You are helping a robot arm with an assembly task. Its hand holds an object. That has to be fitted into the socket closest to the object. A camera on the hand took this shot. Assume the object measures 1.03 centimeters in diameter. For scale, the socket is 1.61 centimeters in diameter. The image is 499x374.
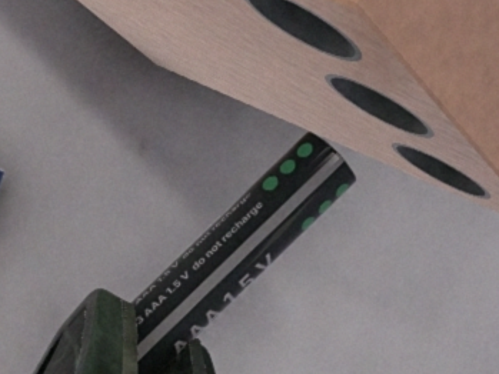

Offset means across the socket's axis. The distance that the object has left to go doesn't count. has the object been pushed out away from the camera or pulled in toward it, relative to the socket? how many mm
pushed out away from the camera, 1.9 mm
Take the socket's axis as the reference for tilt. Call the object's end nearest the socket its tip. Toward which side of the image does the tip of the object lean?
Right
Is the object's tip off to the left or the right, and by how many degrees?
The right, 16°
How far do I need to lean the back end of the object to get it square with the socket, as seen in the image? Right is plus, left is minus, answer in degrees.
16°
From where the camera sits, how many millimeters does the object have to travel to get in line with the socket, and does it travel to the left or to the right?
2.2 mm, to the right
